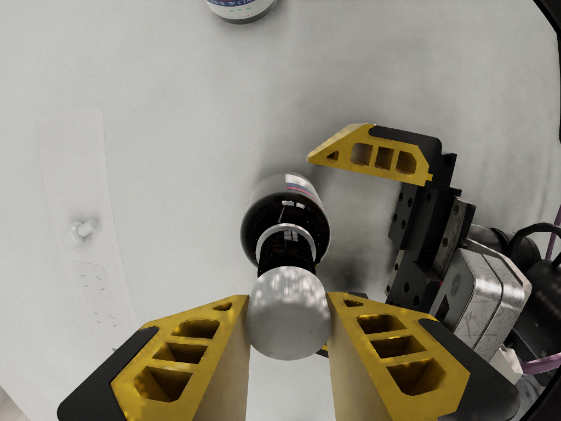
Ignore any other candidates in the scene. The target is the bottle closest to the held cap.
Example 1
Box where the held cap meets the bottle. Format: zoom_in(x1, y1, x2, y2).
zoom_in(210, 200, 370, 360)
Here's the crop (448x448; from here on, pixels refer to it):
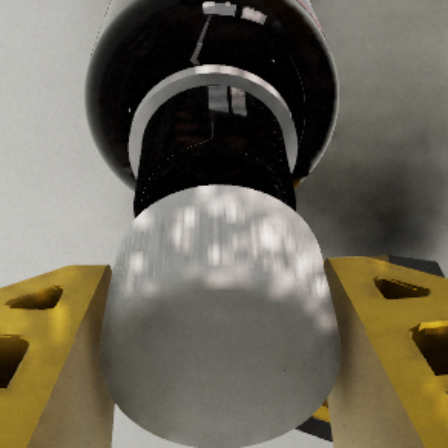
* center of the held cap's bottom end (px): (218, 275)
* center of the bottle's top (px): (214, 209)
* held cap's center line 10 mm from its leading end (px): (219, 321)
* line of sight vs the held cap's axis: 34°
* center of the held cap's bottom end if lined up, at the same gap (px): (216, 259)
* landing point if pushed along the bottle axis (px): (216, 225)
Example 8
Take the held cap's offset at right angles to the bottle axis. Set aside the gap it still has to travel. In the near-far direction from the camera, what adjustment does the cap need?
Move it nearer the camera.
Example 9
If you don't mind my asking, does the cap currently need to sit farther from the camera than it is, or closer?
closer
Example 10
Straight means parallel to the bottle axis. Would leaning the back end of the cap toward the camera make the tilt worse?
Yes
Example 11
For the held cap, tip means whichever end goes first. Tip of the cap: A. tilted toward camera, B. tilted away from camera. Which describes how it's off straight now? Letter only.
B
